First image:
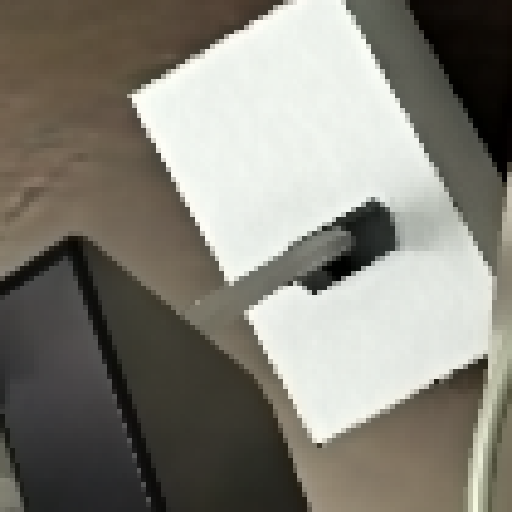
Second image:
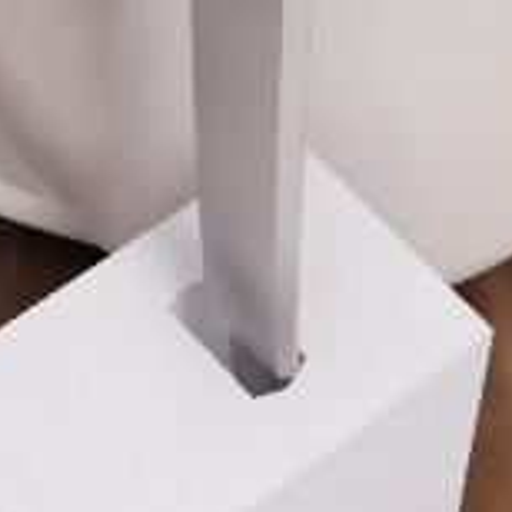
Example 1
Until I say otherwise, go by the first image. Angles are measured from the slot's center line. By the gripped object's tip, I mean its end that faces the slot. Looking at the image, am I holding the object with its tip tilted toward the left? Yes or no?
Yes
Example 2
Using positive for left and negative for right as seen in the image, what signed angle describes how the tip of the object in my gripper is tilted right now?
2°
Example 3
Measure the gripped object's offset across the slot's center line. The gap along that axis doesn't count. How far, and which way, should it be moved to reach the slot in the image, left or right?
3 mm right
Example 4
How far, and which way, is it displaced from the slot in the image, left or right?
3 mm left
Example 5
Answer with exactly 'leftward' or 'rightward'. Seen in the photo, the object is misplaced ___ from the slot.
leftward
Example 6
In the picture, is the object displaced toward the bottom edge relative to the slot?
Yes
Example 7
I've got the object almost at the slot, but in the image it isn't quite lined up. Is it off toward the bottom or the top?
bottom
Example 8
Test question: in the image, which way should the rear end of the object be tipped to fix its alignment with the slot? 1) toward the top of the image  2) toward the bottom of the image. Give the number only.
1
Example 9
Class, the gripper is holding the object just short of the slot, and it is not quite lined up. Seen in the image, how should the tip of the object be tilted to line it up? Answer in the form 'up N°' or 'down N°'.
down 3°
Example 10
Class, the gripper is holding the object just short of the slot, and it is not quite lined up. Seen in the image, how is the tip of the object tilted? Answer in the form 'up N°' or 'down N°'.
up 3°
